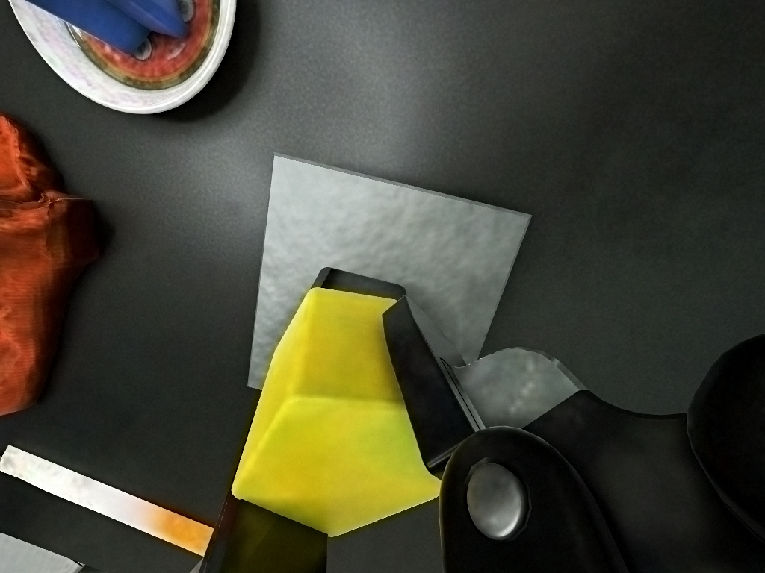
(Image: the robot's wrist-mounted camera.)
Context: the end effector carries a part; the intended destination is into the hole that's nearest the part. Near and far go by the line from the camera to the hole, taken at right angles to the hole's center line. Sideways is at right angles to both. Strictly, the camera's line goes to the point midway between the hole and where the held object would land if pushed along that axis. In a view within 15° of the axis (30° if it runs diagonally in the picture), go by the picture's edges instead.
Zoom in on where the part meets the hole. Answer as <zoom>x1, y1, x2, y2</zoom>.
<zoom>190, 200, 520, 530</zoom>
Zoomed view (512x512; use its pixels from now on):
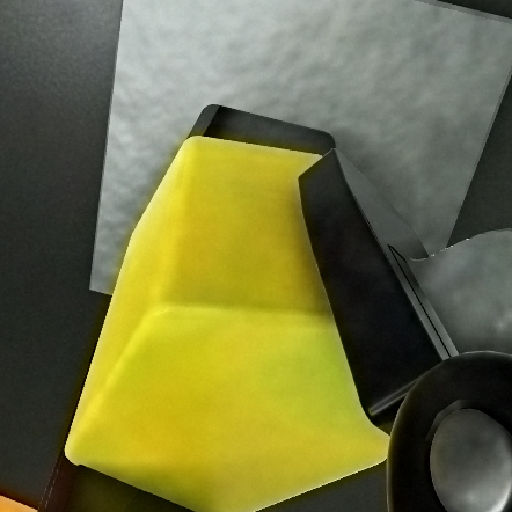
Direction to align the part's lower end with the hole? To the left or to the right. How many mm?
0 mm
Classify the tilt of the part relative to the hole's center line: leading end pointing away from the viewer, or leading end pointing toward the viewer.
toward
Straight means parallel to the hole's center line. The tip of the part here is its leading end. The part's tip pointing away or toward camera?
toward
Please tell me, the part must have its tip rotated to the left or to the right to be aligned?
To the right.
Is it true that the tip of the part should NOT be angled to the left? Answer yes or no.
yes
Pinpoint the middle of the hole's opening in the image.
[252, 198]
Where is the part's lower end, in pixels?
[242, 223]
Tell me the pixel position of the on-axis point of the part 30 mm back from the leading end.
[247, 355]
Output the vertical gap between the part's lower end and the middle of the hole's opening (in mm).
12 mm
